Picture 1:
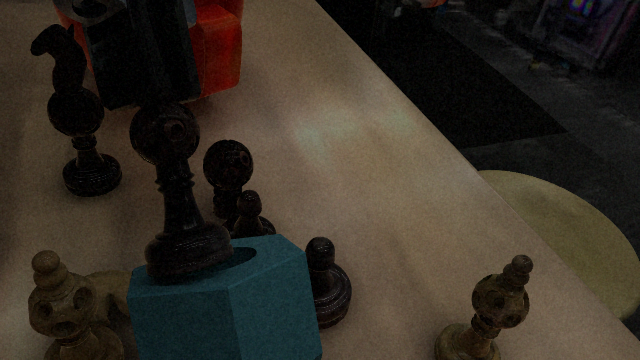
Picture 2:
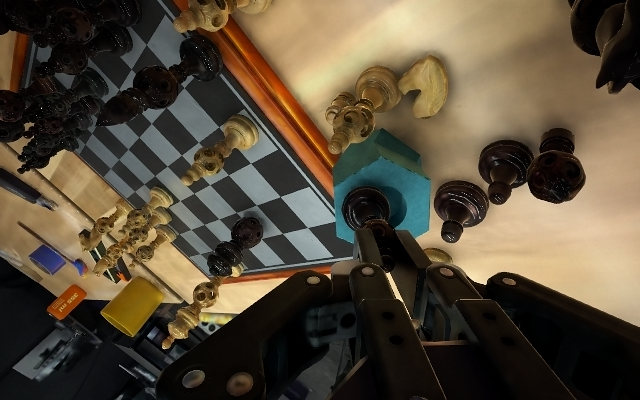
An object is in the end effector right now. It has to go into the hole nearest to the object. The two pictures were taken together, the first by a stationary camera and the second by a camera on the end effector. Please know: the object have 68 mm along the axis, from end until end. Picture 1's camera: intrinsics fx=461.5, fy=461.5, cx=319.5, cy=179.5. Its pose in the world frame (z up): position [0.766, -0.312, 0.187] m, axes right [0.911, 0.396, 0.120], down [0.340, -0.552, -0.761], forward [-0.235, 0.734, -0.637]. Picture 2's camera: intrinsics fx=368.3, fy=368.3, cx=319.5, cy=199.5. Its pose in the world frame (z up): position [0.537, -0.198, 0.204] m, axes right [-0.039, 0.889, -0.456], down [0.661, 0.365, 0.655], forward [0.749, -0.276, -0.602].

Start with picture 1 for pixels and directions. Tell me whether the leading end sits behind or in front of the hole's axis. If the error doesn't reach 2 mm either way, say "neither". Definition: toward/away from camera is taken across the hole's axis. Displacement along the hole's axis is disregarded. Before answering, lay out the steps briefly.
Picture 1: leading end at (191, 263), hole at (215, 260)
Picture 2: leading end at (364, 207), hole at (382, 209)
Let g be the gap along the axis, d the offset away from picture 1's camera, and s the offset to the right in picture 1
s ≈ -7.7 mm
In picture 1 it looks 0.6 mm out along the axis: 0.97 g + 0.25 d + 0.01 s = 0.6
In picture 2 it looks -9.2 mm across the axis (right is positive): 0.98 d + 0.18 s = -9.2
Solving: g = 2.8 mm, d = -8.0 mm
Final answer: in front

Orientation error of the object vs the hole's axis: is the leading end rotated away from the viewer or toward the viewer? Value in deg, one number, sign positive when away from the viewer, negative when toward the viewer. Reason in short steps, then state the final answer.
If it were straight, the object would be seen about 76° from end-on
It's seen about 77° from end-on
Its tail end leans 77 - 76 = 1° away from the viewer, so its leading end points toward the viewer
Final answer: -1

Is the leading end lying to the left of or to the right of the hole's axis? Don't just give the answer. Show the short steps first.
Leading end at (191, 263), hole at (215, 260)
Gap along the axis ≈ 2.7 mm
Pushed straight in, it lands at (193, 271)
Its miss has a component of 23.6 px to the left
Scale that way ≈ 3.05 px/mm
Offset = 23.6 / 3.05 = 7.7 mm
Final answer: left
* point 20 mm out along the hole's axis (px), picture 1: (204, 204)
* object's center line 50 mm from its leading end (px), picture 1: (160, 112)
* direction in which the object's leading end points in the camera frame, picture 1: [0.17, 0.98, 0.10]
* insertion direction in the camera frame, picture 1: [0.16, 0.98, 0.13]
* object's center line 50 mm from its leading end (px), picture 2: (378, 248)
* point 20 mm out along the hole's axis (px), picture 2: (387, 223)
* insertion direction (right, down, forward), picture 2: [0.01, -0.37, 0.93]
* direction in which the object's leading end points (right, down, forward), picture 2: [-0.01, -0.36, 0.93]
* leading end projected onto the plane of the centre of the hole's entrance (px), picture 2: (364, 205)

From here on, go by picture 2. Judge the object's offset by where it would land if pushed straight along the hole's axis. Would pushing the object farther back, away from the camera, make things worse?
No

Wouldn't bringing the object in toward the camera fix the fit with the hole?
No

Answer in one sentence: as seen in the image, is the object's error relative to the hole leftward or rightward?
Its error is leftward.

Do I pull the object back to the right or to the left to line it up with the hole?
right

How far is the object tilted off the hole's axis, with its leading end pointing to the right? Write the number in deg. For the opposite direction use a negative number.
-2

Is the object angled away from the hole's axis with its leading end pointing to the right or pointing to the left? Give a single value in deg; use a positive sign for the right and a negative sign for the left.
-2
